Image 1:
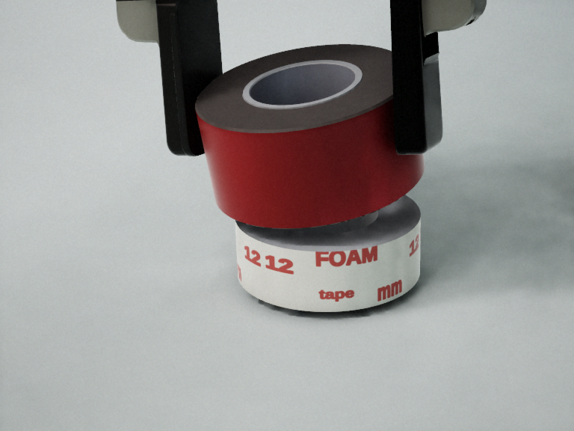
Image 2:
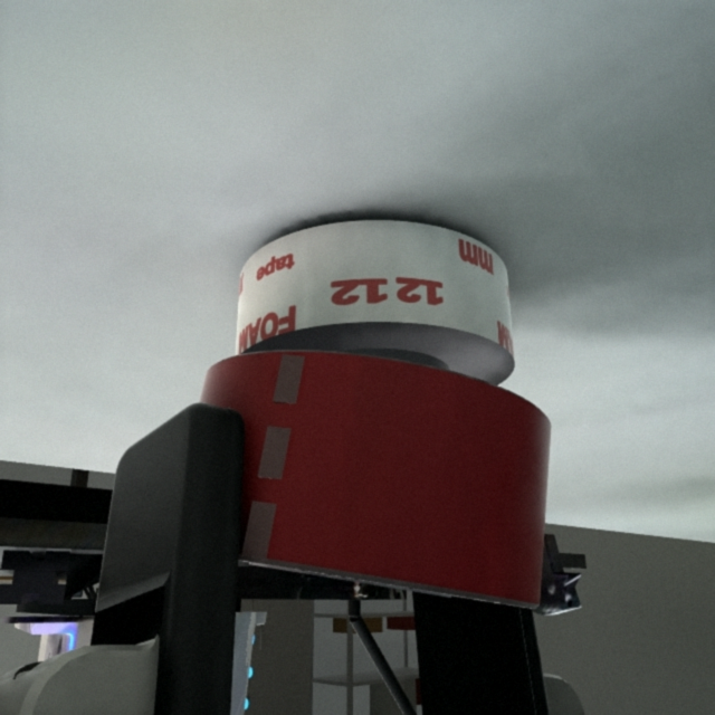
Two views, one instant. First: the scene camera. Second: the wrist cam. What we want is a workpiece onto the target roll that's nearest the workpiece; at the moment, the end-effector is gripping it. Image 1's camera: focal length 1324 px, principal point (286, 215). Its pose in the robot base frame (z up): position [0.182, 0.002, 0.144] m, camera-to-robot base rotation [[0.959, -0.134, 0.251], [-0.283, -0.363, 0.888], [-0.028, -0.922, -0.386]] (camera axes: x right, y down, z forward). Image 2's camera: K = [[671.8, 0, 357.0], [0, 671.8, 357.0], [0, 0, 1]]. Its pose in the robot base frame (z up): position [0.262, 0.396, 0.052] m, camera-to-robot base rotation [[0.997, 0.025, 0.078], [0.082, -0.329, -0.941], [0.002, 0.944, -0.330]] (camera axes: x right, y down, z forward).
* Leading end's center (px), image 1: (318, 178)
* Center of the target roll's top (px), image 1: (327, 213)
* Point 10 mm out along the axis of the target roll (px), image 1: (327, 175)
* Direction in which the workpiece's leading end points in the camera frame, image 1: [0.17, 0.88, 0.44]
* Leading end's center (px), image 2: (374, 408)
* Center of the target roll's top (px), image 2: (374, 374)
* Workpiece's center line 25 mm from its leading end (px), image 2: (349, 576)
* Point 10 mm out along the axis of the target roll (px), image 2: (374, 432)
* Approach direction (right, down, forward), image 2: [0.00, -0.94, 0.33]
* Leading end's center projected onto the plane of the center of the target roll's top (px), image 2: (374, 363)
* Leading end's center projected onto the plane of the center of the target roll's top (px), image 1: (318, 206)

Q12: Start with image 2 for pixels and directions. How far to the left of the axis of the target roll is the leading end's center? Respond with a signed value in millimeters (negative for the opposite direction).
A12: 0.0

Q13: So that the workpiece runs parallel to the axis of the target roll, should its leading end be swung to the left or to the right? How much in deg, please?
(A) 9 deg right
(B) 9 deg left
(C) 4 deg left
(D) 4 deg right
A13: B

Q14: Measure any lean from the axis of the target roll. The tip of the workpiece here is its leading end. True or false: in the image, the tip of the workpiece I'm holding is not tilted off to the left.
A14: True

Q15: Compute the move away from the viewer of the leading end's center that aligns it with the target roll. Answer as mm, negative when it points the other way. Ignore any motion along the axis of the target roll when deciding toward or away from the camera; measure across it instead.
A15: 5.4

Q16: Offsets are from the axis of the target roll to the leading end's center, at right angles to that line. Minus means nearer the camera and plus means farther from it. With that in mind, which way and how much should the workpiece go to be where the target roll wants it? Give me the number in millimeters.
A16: +5.4 mm

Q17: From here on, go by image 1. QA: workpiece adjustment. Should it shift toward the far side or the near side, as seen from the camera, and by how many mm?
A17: Near side, 5.0 mm

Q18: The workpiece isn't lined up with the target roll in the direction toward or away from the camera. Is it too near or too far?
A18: Too far
